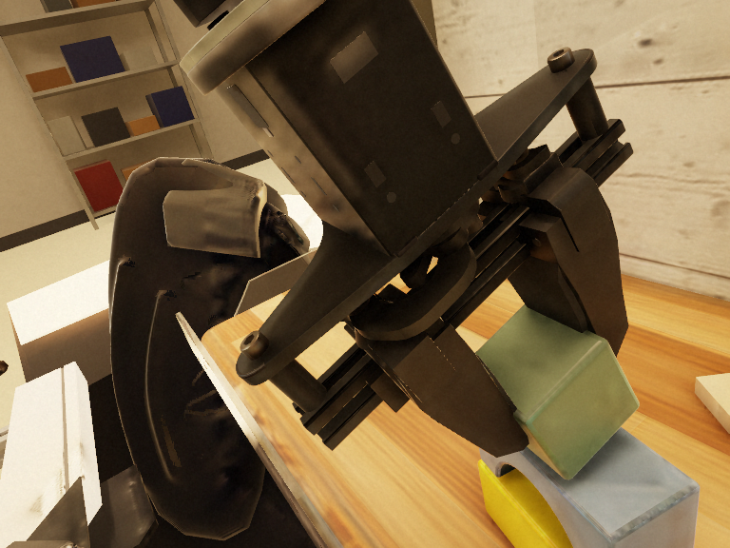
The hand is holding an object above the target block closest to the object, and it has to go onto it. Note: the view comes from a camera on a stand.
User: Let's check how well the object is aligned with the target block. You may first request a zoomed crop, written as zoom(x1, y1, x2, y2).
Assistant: zoom(360, 178, 730, 548)
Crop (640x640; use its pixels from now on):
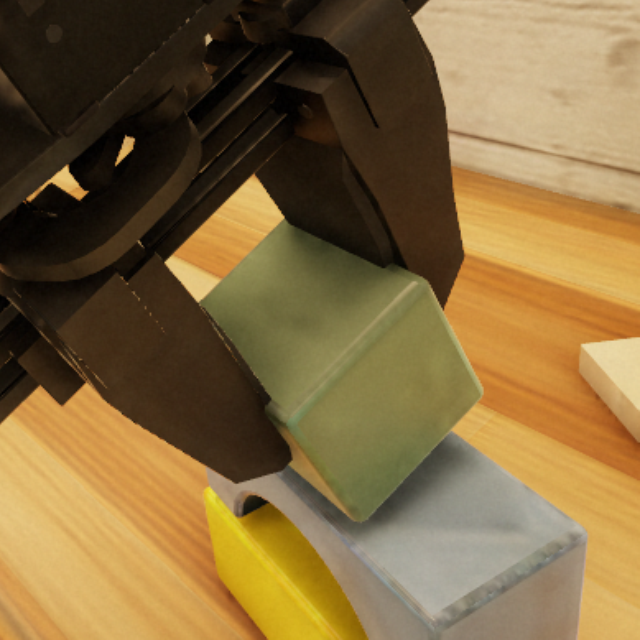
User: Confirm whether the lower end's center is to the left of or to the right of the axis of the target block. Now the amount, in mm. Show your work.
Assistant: Lower end at (356, 411), target block at (357, 442)
Gap along the axis ≈ 7.4 mm
Pushed straight on, it lands at (358, 444)
Its miss has a component of 1.1 px right
Scale that way ≈ 6.36 px/mm
Offset = 1.1 / 6.36 = 0.2 mm
Answer: right, 0.2 mm
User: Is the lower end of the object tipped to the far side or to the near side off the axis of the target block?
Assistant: far side
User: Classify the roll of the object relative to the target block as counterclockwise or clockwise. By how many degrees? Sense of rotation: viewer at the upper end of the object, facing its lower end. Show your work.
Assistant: Across its lower end, its midline runs from (296, 473) to (414, 350)
Matched to the target block, that would run from (293, 470) to (418, 353)
So it's rolled about 3° counterclockwise
Answer: counterclockwise, 3°
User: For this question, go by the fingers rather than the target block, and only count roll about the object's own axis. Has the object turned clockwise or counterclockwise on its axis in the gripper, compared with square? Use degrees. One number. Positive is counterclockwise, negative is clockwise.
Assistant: -1
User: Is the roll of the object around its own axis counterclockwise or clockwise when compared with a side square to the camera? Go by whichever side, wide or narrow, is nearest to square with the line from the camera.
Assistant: counterclockwise
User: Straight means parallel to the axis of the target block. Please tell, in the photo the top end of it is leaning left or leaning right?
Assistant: left
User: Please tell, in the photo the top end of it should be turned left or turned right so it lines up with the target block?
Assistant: right
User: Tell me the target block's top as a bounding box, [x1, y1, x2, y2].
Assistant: [187, 321, 593, 629]
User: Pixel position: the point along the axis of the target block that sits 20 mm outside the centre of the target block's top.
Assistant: (350, 351)
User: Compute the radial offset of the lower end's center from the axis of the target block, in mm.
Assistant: 0.3 mm
